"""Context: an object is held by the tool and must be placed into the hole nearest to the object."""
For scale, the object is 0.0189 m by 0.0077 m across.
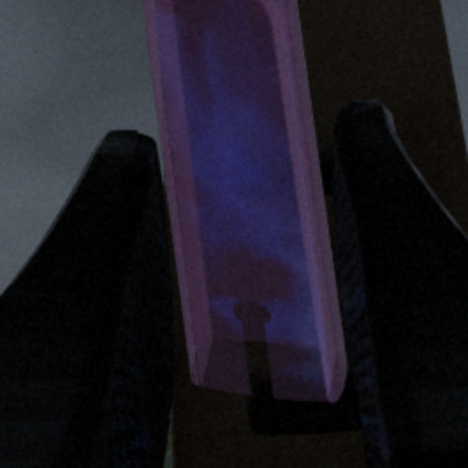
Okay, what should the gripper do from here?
Tilt the object's rear end 6° closer to the camera, pivoting on its leading end. Turn it 14° counterclockwise, as seen from its rear end. Shift the object 7.3 mm right and 3.1 mm closer to the camera. Then guide it straight in.

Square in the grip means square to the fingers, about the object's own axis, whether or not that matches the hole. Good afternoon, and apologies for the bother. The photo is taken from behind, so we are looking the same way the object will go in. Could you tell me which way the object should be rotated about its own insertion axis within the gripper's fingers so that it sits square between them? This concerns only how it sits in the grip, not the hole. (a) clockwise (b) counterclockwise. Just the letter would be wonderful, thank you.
b

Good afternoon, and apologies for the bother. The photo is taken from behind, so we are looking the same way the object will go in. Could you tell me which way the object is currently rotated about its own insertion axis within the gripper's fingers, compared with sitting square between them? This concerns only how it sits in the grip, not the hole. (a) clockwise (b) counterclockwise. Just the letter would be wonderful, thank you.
a

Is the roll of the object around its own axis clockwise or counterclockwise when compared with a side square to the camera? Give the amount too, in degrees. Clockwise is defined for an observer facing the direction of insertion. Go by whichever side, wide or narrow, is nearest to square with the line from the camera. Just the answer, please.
Clockwise, 17°

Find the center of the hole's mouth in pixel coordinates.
(332, 394)

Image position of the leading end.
(268, 369)

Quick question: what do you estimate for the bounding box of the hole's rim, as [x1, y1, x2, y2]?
[246, 356, 419, 435]

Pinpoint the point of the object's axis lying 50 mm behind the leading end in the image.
(232, 90)

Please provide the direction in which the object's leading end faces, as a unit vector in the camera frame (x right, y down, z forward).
[0.08, 0.69, 0.72]

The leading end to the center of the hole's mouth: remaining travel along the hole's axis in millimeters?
2.5 mm

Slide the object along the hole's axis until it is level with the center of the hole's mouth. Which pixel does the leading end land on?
(270, 379)

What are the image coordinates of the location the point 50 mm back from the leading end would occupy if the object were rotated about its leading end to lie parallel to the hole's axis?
(232, 132)
